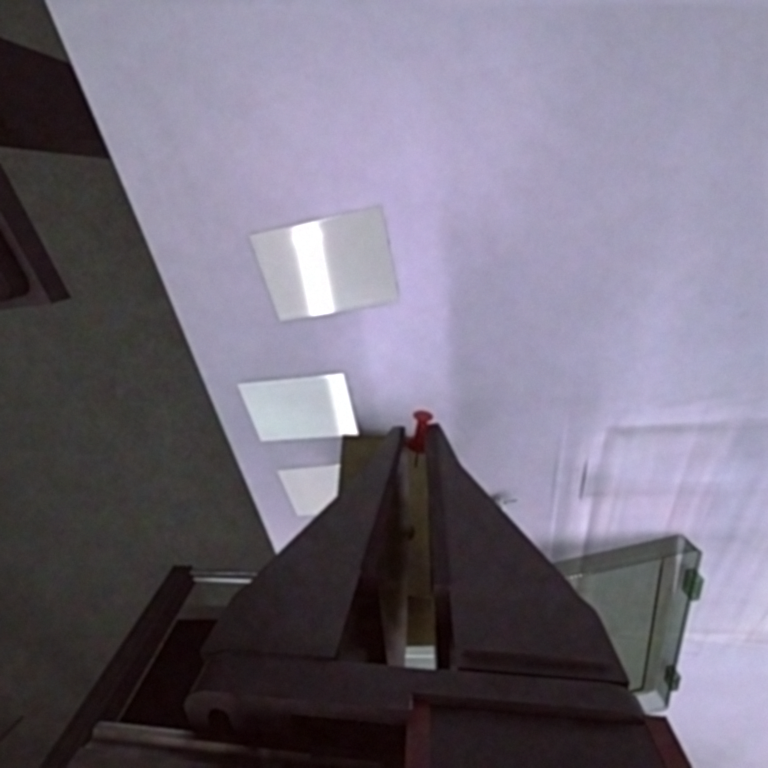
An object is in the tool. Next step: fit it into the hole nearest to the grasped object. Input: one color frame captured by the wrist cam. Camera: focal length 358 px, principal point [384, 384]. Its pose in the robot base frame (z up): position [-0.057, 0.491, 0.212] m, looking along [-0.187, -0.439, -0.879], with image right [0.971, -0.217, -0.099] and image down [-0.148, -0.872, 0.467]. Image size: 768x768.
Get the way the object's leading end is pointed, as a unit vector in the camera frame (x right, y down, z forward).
[-0.08, 0.91, 0.40]

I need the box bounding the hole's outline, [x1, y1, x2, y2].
[387, 519, 415, 542]

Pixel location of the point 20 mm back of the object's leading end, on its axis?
[422, 420]

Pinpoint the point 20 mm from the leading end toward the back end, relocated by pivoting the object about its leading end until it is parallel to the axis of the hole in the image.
[422, 422]

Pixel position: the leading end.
[415, 468]

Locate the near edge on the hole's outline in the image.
[399, 542]

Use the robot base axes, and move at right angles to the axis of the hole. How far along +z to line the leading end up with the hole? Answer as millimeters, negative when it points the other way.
-1.7

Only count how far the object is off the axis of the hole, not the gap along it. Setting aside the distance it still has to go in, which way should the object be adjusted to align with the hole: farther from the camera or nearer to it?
Farther

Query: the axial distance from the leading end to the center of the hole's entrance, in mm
34.7 mm

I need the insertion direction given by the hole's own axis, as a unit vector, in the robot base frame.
[-0.29, -0.96, 0.00]

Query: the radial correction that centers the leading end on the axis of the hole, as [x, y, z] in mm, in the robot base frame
[-1.8, 0.5, -1.7]

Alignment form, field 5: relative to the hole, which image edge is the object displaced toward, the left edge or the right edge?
Right edge

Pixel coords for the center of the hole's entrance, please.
[401, 530]

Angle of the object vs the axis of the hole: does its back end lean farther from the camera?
yes

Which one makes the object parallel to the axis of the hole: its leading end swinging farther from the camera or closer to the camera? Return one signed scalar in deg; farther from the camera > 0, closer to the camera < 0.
5
